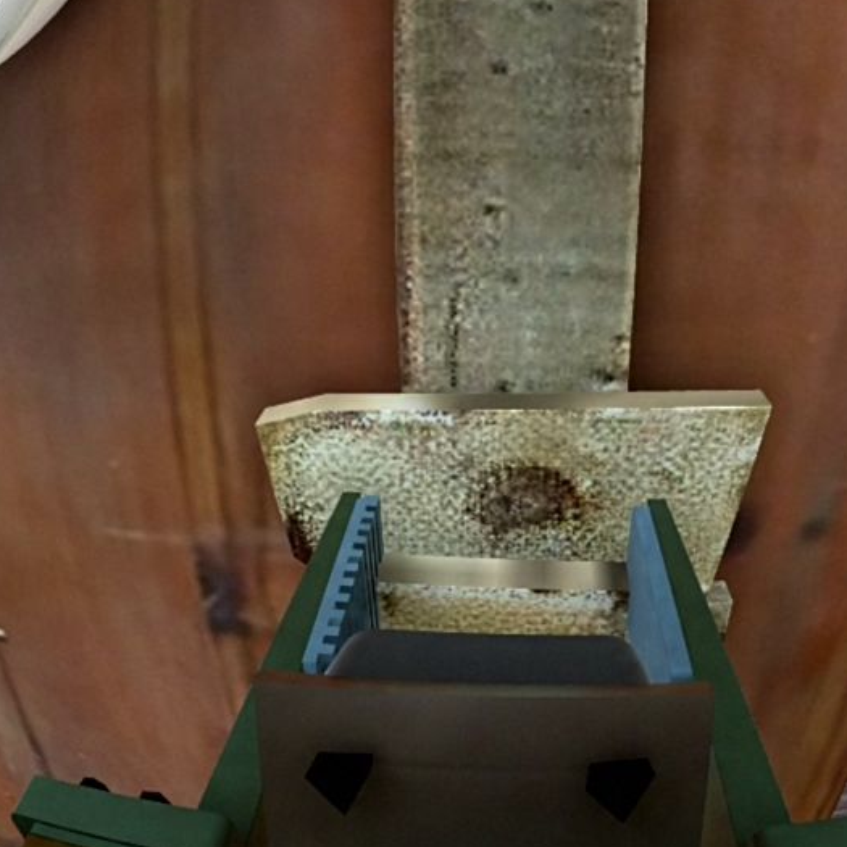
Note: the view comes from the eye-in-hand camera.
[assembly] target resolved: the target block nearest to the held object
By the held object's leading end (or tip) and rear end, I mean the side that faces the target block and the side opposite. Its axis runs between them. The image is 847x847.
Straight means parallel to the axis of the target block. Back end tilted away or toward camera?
away
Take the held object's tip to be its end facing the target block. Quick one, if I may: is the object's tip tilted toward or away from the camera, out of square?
Toward
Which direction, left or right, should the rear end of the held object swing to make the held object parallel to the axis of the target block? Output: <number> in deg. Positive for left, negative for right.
-1
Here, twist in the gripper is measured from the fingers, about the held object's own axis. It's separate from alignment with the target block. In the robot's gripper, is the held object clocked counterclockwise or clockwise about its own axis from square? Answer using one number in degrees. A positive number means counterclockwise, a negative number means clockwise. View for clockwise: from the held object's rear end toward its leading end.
-1
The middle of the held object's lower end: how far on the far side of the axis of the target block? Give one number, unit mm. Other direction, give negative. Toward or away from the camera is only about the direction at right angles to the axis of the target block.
8
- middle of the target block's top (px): (514, 516)
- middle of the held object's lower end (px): (501, 588)
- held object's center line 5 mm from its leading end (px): (501, 605)
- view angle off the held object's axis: 43°
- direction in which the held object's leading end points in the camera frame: [-0.02, -0.45, 0.90]
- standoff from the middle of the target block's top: 15 mm
